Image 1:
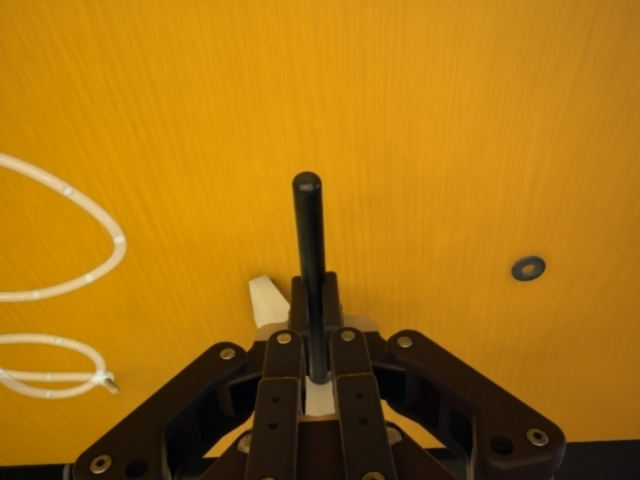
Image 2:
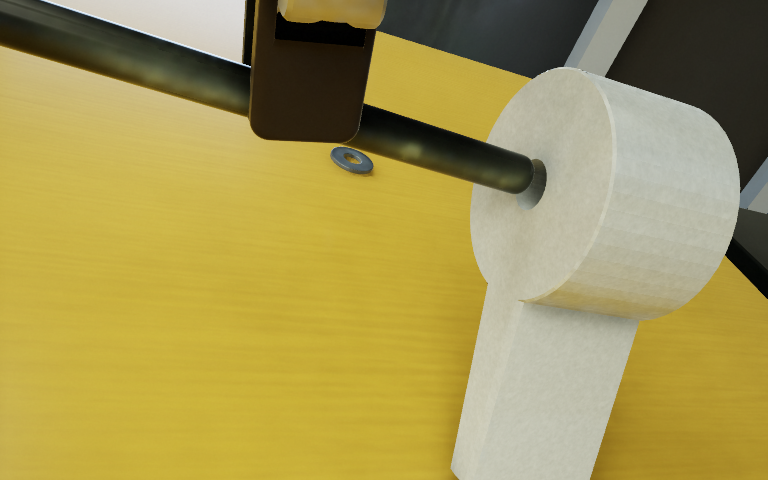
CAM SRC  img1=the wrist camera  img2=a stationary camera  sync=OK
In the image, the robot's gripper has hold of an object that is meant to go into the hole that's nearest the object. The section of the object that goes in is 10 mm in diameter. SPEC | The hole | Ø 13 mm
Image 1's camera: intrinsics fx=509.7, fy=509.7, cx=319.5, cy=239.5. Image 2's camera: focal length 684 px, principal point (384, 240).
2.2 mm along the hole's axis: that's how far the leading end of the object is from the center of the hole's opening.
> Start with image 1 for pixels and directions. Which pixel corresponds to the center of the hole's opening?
(320, 373)

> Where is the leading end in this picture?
(320, 373)

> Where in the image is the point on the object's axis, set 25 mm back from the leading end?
(318, 345)

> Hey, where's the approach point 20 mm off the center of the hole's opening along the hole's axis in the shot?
(319, 349)

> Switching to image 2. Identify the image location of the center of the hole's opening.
(530, 184)

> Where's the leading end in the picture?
(526, 177)

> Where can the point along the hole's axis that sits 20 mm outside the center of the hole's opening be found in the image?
(461, 168)

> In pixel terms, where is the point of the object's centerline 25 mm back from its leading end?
(440, 151)

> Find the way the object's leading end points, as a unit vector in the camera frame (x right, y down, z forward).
[0.88, 0.20, 0.43]

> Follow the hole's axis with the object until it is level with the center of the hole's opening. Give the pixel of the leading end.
(533, 179)

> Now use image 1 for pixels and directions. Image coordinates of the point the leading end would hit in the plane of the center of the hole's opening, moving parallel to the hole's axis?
(320, 376)

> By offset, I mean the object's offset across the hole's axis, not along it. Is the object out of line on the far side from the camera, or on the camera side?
On the camera side, 1.6 mm.

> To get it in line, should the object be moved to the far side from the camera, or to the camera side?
To the far side from the camera, 1.6 mm.

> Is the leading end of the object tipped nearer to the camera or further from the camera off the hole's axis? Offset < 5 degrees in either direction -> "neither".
neither

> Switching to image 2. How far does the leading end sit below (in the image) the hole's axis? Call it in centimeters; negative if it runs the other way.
-0.15

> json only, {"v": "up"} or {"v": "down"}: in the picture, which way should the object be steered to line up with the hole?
{"v": "down"}

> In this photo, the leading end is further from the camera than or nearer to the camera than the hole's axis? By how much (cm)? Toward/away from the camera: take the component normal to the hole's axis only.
nearer, 0.07 cm
